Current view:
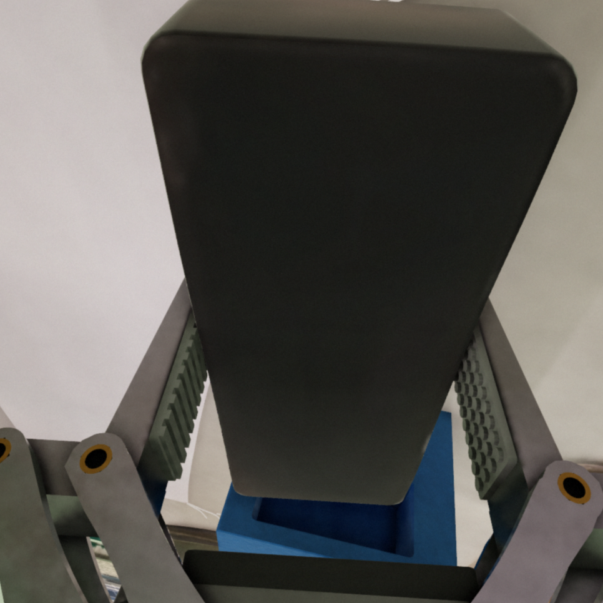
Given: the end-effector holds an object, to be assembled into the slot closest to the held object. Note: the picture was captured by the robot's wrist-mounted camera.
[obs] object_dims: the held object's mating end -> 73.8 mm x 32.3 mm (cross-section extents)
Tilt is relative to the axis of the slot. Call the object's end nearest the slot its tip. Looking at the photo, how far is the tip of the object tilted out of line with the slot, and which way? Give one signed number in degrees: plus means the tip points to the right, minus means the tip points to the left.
4°
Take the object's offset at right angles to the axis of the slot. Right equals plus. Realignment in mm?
12.5 mm
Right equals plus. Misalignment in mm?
-12.5 mm
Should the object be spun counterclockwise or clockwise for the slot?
Clockwise
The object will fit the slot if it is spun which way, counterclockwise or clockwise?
clockwise
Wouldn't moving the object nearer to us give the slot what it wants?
Yes
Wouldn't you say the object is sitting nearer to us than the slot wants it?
No
